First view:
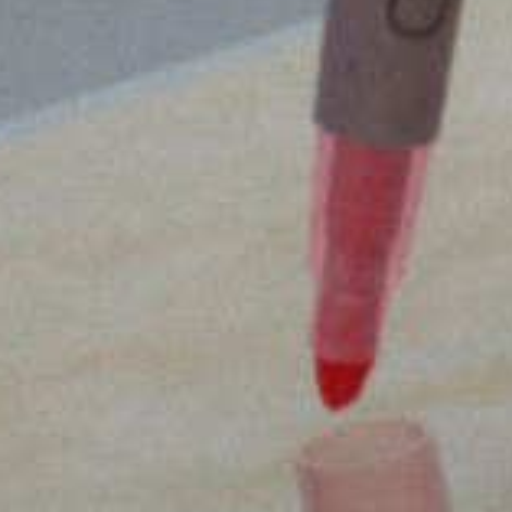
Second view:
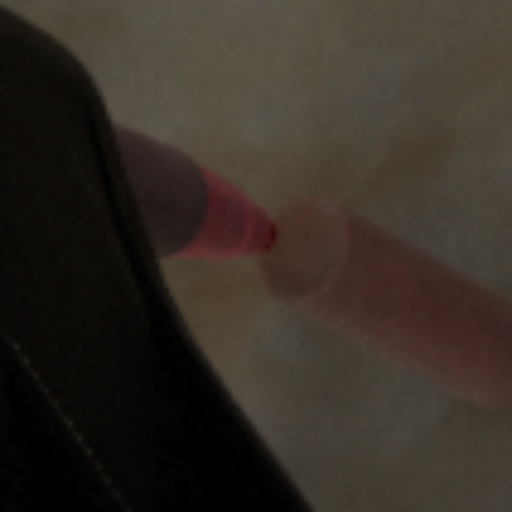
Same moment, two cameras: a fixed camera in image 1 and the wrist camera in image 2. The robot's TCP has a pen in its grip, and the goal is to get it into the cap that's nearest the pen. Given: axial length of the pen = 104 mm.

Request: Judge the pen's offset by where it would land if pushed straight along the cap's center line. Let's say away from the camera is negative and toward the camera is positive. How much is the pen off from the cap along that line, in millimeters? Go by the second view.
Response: -1.9 mm
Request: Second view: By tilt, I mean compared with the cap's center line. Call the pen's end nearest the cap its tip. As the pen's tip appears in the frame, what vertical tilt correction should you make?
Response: Tip tilted down
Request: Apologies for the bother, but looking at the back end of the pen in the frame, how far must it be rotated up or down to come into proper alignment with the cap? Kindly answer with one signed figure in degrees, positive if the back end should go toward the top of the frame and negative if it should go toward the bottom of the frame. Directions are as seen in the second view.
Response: +5°
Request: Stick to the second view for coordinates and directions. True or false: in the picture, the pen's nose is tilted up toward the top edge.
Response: True
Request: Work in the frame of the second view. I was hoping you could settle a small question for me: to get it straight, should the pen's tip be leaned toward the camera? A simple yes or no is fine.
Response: Yes
